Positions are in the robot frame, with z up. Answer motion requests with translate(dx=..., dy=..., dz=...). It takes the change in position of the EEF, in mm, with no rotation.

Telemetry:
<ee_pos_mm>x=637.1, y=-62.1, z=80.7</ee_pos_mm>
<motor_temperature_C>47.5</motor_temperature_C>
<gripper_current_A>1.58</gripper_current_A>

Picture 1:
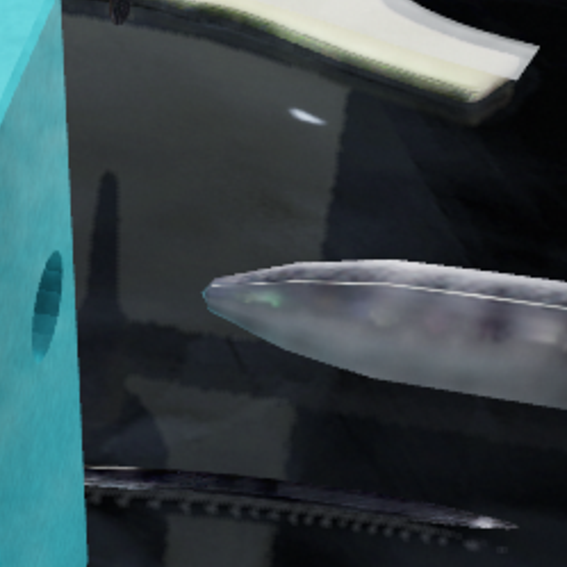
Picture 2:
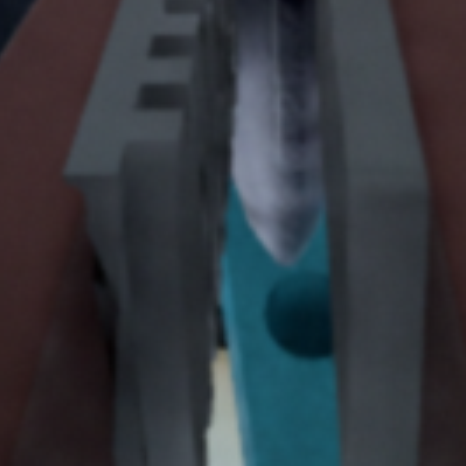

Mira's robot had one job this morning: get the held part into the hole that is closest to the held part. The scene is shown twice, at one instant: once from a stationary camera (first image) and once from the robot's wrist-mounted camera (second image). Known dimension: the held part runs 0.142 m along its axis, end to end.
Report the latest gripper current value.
1.58 A
